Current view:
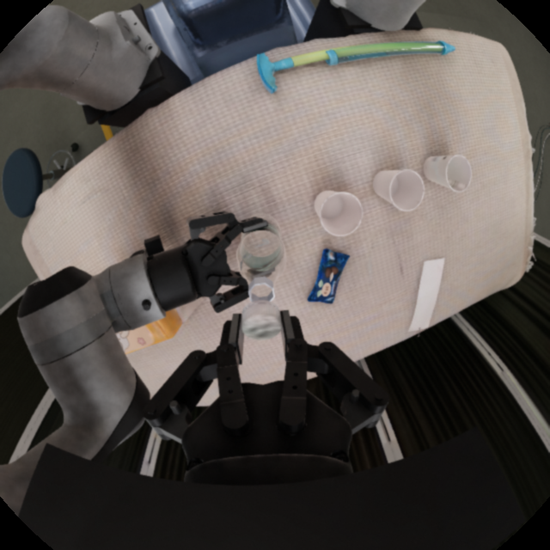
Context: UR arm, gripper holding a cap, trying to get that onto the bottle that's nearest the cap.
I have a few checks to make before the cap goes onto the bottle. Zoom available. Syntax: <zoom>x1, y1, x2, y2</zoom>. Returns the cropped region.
<zoom>220, 260, 320, 360</zoom>
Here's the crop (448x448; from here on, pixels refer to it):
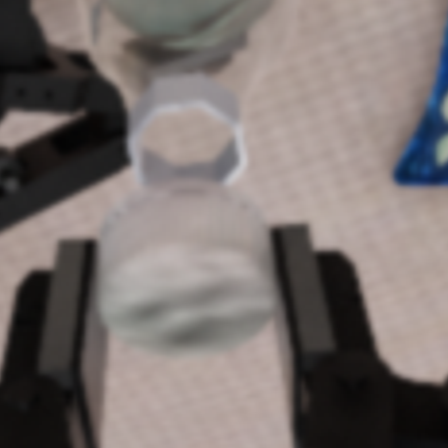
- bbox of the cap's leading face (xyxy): [99, 177, 269, 291]
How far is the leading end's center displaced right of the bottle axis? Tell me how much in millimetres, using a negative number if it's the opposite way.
0
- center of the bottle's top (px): [187, 153]
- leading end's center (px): [184, 238]
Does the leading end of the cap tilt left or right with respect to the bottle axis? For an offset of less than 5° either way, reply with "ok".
ok
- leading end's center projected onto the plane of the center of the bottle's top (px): [184, 136]
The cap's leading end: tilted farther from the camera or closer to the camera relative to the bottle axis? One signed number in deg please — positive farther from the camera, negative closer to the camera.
-12
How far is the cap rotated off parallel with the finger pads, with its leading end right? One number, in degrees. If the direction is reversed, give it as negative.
0
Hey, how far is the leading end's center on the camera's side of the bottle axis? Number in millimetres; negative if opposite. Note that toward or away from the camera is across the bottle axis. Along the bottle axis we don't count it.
4
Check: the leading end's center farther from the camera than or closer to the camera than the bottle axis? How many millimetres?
closer, 4 mm
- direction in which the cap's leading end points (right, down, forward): [-0.07, -0.63, 0.77]
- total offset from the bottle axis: 4 mm
